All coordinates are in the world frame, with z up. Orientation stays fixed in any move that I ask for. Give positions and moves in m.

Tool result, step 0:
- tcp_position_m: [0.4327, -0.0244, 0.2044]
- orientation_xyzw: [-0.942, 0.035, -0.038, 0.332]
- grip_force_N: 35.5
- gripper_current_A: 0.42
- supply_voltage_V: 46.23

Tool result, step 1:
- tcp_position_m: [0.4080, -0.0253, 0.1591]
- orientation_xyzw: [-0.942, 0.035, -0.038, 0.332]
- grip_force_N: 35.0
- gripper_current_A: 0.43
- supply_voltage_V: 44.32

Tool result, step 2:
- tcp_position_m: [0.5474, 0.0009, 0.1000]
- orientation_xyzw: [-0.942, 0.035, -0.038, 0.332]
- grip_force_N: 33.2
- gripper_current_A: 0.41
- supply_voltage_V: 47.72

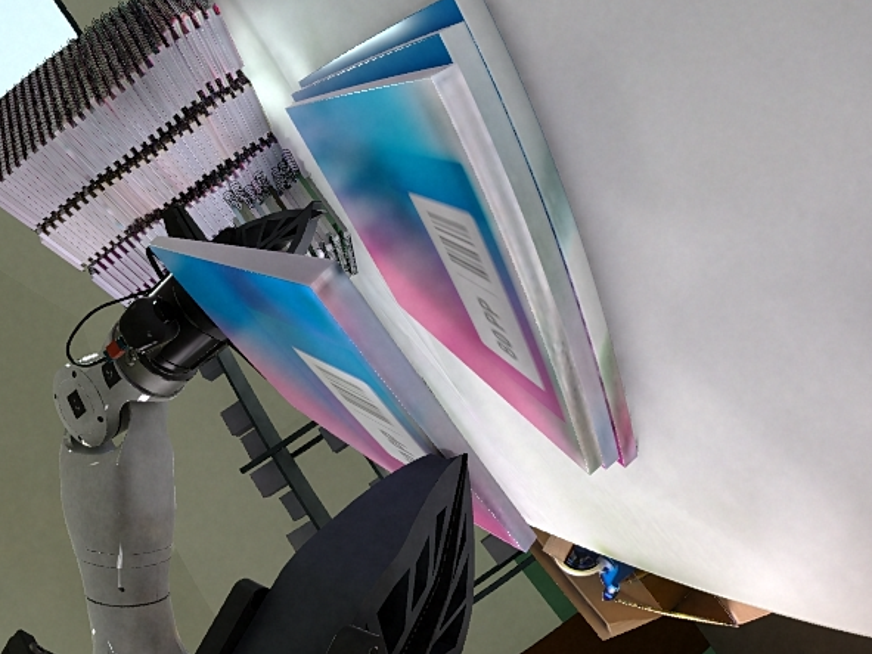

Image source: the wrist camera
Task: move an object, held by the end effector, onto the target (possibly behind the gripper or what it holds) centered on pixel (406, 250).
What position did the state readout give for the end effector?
[0.5474, 0.0009, 0.1000]
